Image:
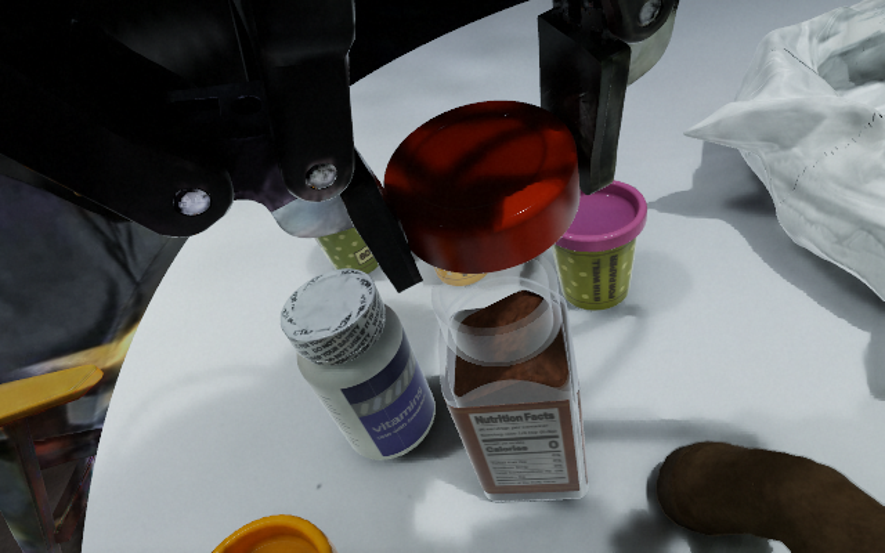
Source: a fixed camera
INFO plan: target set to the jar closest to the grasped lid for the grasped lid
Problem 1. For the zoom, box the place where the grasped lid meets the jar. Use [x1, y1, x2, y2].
[260, 60, 660, 460]
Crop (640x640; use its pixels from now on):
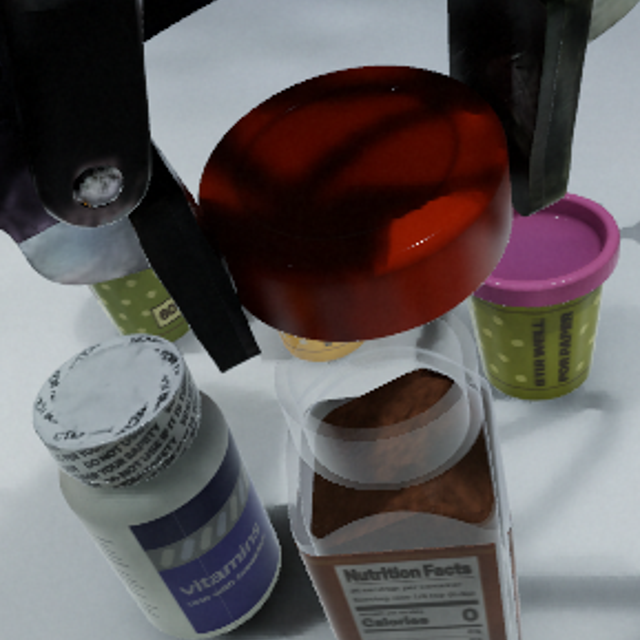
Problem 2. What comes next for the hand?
Tilt the grasped lid's top 9.6° away from the camera, pivoting on its leading end. Move the grasped lid 3 mm left and 6 mm away from the camera. Then push it straight on.
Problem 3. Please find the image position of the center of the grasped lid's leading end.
(362, 227)
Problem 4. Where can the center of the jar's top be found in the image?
(372, 360)
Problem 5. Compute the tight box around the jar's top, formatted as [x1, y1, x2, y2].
[274, 294, 476, 439]
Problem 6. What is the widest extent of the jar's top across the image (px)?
205
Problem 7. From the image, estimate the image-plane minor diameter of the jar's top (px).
141
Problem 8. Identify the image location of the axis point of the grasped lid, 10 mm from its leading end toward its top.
(349, 177)
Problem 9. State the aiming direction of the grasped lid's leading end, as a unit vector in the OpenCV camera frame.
[0.24, 0.59, 0.77]
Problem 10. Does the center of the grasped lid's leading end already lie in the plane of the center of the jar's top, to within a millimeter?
no
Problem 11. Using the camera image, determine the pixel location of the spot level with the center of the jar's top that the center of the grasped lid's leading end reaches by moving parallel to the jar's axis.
(395, 380)
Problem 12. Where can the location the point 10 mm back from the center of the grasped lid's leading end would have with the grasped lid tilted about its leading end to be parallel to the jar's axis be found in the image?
(349, 170)
